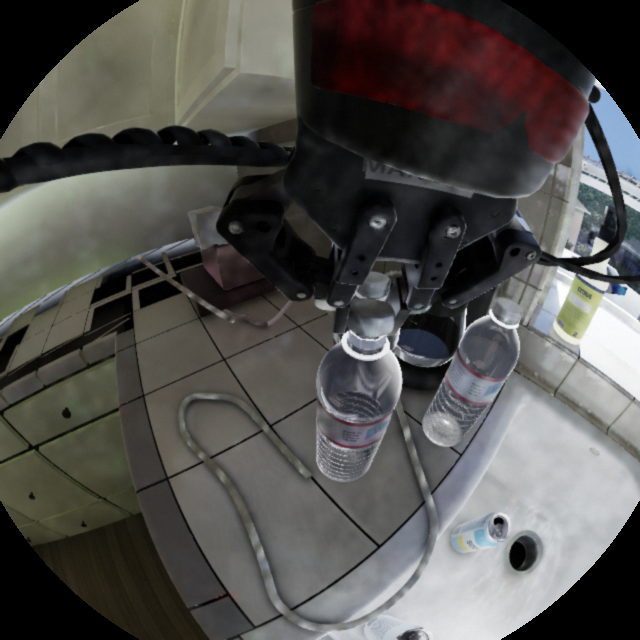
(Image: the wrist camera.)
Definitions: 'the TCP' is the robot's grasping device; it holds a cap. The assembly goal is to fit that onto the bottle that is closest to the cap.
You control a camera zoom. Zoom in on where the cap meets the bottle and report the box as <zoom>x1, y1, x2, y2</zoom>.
<zoom>330, 300, 430, 400</zoom>
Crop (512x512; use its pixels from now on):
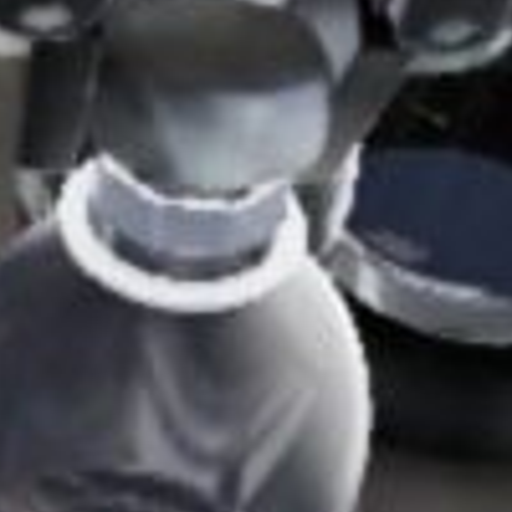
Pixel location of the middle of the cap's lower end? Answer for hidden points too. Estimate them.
[199, 123]
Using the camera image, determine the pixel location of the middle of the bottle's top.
[194, 147]
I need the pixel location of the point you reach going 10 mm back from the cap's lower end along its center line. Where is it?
[209, 47]
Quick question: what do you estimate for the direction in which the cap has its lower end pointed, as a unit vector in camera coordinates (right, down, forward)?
[-0.04, 0.88, 0.46]
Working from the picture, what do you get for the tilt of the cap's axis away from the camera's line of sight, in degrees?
62
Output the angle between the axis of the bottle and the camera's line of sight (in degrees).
54
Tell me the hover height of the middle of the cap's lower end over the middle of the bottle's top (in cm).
0.4
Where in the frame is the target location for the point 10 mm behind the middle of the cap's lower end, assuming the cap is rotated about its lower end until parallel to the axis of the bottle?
[209, 52]
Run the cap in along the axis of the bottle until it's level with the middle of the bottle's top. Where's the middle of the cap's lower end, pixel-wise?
[194, 150]
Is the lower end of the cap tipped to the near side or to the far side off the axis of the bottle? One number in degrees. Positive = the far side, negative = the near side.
-8
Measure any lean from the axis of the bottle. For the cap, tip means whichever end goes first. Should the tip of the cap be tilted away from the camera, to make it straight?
Yes
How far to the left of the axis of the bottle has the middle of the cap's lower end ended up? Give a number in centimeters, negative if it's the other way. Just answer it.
0.0
